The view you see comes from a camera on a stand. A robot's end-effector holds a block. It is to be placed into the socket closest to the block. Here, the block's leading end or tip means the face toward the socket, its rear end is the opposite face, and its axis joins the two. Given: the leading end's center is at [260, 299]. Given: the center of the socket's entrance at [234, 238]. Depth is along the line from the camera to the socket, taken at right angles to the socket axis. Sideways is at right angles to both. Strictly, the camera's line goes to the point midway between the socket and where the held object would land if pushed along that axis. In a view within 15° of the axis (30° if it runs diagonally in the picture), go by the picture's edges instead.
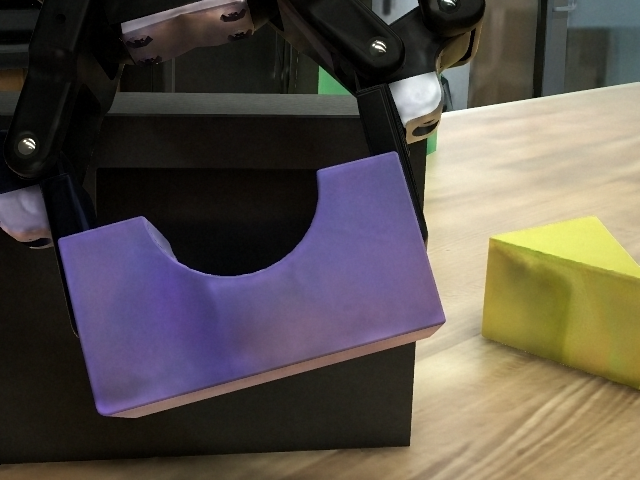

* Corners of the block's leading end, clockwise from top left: [90, 262], [388, 181], [432, 336], [128, 420]
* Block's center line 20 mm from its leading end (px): [253, 290]
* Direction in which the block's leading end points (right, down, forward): [0.03, 0.15, 0.99]
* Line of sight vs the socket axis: 16°
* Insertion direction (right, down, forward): [-0.17, -0.25, 0.95]
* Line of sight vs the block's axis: 7°
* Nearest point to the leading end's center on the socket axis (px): [254, 285]
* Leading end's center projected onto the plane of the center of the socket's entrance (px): [239, 250]
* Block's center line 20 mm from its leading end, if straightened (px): [271, 325]
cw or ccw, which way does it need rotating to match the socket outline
cw
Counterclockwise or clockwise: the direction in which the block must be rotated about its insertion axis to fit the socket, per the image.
clockwise
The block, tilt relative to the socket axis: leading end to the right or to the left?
Right
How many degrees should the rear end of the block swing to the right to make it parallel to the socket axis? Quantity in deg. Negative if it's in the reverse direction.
2
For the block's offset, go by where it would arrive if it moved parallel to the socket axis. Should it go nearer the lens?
Yes
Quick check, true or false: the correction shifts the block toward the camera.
True
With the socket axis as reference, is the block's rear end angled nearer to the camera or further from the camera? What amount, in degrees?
Nearer, 26°
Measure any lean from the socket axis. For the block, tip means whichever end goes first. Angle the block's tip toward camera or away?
toward
